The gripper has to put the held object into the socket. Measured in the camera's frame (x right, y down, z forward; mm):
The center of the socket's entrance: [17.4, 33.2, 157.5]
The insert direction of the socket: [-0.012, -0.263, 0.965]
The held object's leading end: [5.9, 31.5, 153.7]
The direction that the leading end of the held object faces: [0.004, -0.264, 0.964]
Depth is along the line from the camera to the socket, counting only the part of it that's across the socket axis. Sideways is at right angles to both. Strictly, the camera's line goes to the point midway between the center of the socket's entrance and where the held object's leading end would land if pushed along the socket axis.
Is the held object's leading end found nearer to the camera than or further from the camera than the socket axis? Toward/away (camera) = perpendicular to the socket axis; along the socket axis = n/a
nearer

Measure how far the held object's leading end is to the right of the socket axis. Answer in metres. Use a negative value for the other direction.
-0.0109

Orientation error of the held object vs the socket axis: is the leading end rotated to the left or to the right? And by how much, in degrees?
right, 1 degree
